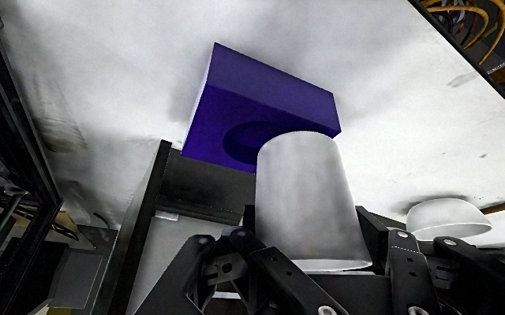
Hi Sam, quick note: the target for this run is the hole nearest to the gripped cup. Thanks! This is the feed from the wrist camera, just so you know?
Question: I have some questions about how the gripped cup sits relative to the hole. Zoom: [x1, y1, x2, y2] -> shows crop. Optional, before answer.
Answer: [170, 60, 410, 300]
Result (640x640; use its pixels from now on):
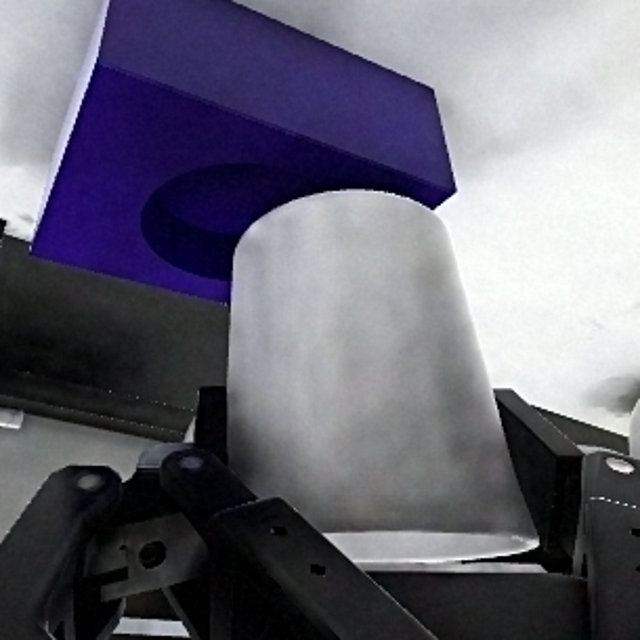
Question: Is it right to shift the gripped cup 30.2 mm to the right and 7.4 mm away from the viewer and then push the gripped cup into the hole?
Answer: Not yet. That move goes the wrong way. Shift the gripped cup 30.2 mm to the left and 7.4 mm away from the viewer. Then guide it straight in.
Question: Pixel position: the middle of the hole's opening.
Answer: [240, 230]
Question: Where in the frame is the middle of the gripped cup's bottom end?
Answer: [338, 247]
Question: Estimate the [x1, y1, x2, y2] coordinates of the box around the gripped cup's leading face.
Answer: [239, 185, 442, 294]
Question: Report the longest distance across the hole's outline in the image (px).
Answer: 202 px
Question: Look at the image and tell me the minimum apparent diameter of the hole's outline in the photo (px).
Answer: 118 px
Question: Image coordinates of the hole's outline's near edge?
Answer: [231, 163]
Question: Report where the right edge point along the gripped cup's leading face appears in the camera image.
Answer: [441, 242]
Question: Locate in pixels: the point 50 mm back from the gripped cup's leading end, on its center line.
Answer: [355, 411]
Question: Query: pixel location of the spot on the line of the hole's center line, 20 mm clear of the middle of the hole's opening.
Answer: [240, 283]
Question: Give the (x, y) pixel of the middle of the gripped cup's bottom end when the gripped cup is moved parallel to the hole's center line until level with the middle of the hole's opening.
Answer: [335, 213]
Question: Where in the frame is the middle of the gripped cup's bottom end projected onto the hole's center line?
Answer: [240, 263]
